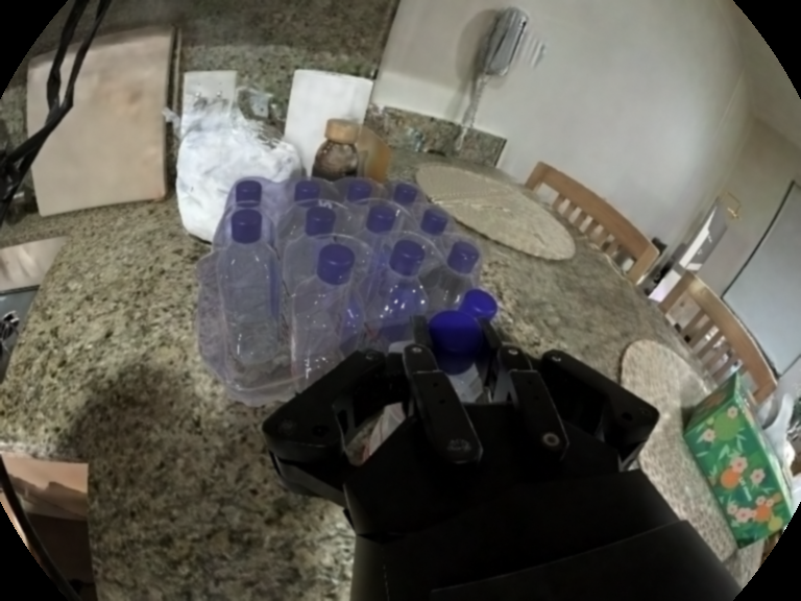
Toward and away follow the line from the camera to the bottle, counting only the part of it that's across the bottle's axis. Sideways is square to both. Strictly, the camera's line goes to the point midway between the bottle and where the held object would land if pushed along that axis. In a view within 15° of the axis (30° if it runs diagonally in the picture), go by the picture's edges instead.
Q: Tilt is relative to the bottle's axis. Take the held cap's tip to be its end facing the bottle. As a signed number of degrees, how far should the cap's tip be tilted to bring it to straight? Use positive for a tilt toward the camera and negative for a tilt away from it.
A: +10°

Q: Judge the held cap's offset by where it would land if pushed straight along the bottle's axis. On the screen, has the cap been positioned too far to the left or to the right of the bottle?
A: It has been positioned too far to the left.

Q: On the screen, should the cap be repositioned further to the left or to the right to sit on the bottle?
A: It should be repositioned further to the right.

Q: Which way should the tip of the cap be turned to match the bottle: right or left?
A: Left

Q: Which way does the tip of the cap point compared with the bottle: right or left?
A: Right
